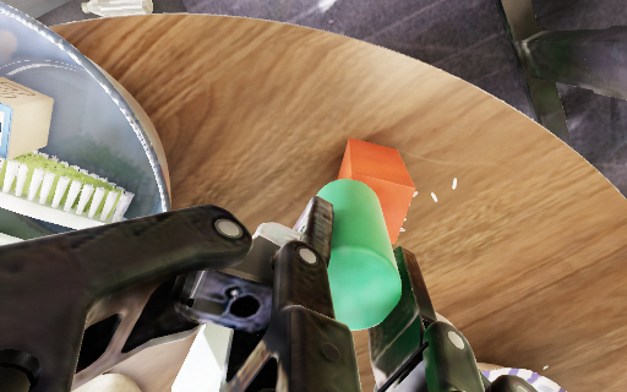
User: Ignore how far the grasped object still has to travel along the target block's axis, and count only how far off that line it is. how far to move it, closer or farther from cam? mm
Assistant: farther, 3.3 mm
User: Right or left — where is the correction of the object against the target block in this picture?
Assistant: Right
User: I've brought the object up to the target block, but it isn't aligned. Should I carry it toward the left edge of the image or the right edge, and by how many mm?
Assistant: The right edge, 11.8 mm
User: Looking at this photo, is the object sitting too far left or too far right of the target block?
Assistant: It's sitting too far left.
